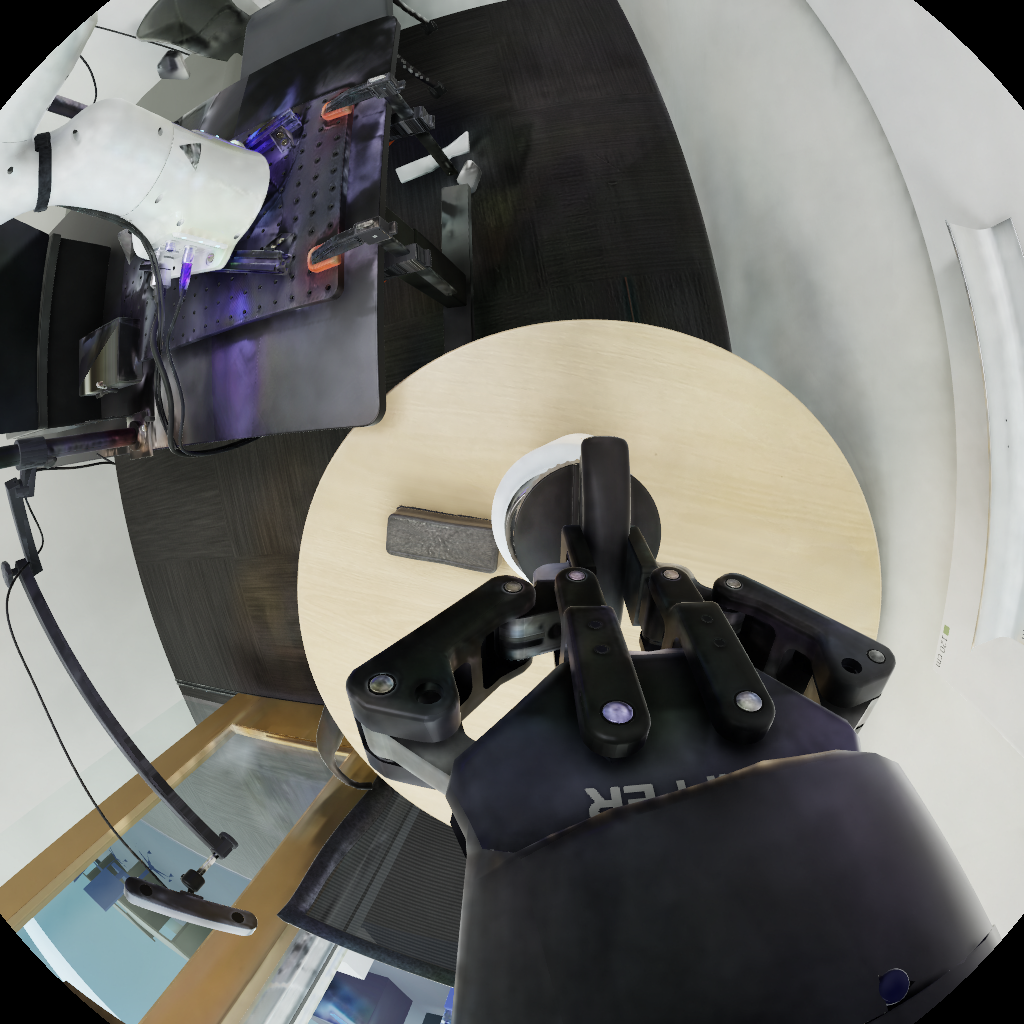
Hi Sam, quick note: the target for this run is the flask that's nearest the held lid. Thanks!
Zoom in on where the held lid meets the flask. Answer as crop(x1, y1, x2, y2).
crop(420, 350, 720, 650)
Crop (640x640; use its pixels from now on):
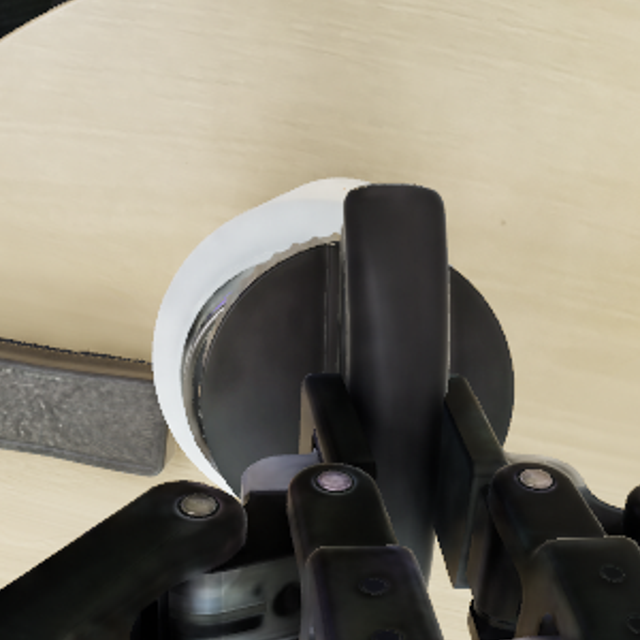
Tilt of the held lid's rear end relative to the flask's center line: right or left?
Right
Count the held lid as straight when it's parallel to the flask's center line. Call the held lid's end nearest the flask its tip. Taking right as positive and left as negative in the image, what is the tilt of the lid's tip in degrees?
-9°
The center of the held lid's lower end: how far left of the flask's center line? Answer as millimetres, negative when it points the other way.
-11.7
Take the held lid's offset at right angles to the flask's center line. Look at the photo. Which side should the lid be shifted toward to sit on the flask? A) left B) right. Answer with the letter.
A
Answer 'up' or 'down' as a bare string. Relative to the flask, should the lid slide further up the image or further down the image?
down
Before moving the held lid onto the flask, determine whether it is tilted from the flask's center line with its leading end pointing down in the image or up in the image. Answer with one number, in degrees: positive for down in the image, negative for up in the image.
1
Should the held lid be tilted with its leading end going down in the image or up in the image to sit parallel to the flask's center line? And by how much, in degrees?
Up, 1°
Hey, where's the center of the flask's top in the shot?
[300, 397]
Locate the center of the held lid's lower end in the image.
[349, 379]
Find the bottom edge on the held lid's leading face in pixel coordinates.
[343, 518]
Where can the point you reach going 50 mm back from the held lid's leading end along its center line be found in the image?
[382, 441]
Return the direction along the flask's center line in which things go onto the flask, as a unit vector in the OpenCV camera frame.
[0.19, -0.20, 0.96]
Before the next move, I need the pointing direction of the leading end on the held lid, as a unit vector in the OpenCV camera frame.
[0.03, -0.19, 0.98]
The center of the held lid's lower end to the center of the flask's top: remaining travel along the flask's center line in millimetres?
6.0 mm
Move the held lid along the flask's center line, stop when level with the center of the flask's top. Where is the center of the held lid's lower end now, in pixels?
[350, 373]
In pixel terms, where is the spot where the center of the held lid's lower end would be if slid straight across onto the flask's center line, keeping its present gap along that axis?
[298, 403]
